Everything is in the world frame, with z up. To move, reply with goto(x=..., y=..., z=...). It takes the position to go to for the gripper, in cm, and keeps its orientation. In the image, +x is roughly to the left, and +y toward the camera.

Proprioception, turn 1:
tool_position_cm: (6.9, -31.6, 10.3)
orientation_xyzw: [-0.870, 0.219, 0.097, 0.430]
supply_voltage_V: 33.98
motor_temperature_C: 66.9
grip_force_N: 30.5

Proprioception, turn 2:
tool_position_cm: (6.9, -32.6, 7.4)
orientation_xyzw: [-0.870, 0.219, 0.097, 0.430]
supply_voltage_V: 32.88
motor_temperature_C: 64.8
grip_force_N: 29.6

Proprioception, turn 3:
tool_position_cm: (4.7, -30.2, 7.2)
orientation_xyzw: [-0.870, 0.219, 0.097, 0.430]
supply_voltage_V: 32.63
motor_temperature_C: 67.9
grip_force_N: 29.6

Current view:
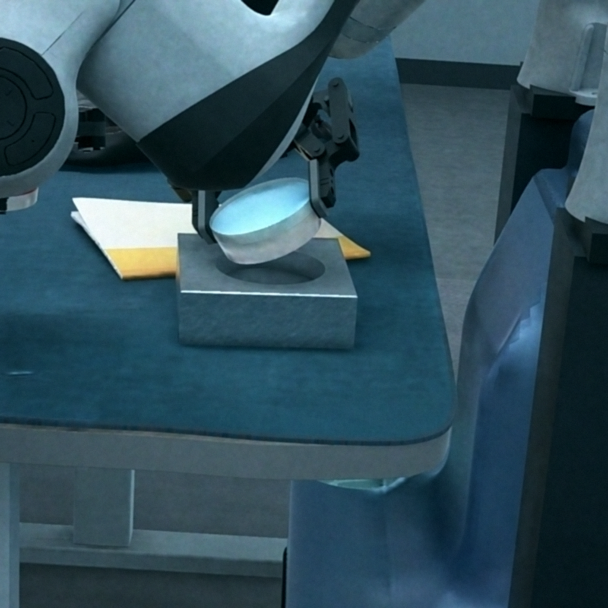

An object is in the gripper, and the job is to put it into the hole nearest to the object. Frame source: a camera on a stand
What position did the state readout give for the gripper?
(4.7, -30.2, 7.2)
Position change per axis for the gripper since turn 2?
(-2.2, 2.4, -0.2)
